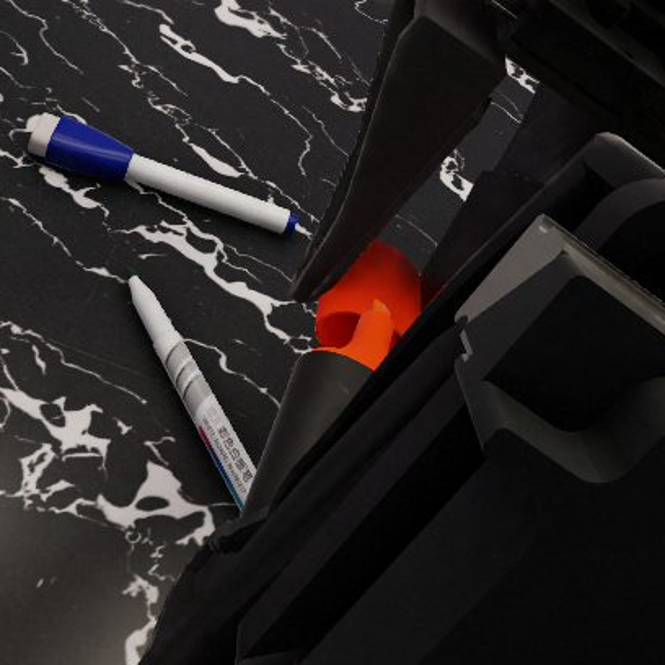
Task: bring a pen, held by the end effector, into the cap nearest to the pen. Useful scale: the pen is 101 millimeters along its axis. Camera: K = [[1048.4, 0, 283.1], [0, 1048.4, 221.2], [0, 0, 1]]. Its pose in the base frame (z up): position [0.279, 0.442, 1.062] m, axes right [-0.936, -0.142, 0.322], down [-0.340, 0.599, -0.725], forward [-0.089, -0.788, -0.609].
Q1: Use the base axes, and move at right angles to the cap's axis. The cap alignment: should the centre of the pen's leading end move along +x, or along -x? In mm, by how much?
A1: -x, 2.5 mm

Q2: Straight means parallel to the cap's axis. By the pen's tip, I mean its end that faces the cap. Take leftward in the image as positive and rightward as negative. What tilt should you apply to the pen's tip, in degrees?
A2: 8°

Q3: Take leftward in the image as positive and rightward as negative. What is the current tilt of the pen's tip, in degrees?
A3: -8°

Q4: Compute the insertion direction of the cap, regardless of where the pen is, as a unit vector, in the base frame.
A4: [0.00, -1.00, -0.04]

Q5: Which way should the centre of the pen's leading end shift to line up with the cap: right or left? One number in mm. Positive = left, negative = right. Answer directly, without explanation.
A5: 2.5

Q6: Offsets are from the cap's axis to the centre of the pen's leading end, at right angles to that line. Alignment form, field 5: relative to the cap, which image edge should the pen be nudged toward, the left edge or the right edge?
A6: Left edge

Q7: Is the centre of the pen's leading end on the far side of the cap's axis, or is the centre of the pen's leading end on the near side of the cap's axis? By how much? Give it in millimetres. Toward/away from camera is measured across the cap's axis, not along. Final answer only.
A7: near side, 15.6 mm

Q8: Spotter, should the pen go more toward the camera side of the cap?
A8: No

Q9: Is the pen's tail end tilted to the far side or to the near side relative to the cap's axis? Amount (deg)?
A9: far side, 4°

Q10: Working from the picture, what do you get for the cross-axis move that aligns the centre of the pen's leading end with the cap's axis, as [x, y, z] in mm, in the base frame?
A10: [-2.5, 0.6, -15.6]

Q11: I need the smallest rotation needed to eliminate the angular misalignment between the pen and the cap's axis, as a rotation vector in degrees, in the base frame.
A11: [6, 0, 7]

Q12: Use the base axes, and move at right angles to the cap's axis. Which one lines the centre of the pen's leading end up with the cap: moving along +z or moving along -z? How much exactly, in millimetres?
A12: -z, 15.6 mm

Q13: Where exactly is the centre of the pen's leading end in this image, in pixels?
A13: [382, 303]

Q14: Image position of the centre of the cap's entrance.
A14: [367, 346]

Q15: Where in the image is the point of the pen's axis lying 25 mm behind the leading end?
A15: [357, 384]

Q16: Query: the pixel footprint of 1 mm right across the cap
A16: 4.3

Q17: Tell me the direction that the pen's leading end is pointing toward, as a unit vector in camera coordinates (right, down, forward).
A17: [0.27, -0.60, 0.75]

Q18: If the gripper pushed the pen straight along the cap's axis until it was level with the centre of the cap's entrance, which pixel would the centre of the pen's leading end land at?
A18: [383, 295]
